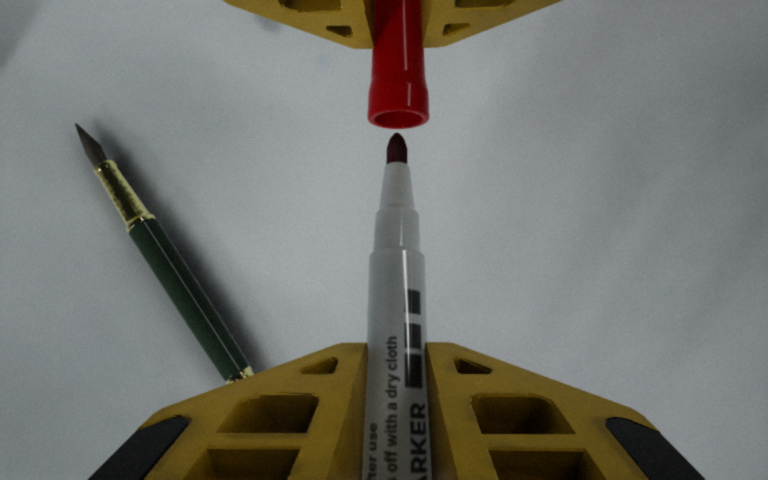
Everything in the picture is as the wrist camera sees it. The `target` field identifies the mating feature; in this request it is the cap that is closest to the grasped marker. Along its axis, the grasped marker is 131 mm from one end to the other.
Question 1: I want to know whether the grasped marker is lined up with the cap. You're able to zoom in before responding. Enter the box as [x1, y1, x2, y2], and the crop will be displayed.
[290, 80, 500, 290]
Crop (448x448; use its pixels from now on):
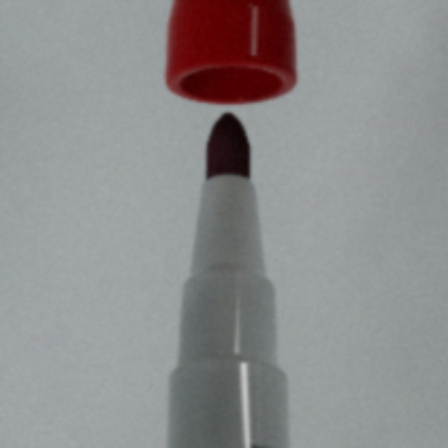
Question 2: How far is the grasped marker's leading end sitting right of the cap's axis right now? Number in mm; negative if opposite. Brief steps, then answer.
Leading end at x=228, y=115, cap at x=231, y=85
Gap along the axis ≈ 3.4 mm
Pushed straight in, it lands at x=228, y=83
Its miss has a component of 3.0 px left
Scale that way ≈ 9.57 px/mm
Offset = 3.0 / 9.57 = 0.3 mm
=> -0.3
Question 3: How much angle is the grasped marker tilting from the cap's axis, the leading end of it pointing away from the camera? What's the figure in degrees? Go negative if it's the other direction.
16
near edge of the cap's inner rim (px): x=231, y=67
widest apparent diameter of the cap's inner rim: 99 px
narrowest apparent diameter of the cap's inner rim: 33 px
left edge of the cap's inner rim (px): x=180, y=85
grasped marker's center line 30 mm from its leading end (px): x=228, y=387
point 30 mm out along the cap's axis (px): x=230, y=370
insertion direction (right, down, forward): [0.00, -1.00, 0.10]
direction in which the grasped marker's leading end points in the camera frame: [0.01, -0.93, 0.37]
